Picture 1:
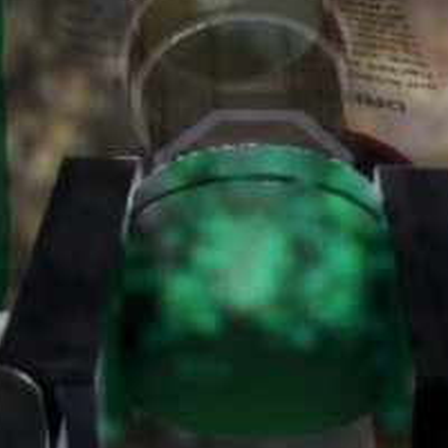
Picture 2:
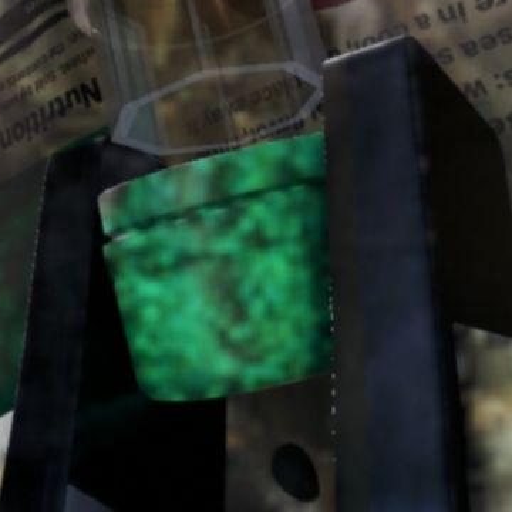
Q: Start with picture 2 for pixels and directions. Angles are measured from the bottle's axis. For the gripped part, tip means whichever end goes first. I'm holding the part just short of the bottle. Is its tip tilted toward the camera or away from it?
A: Toward the camera.
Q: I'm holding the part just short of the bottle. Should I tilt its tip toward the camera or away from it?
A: Away from the camera.
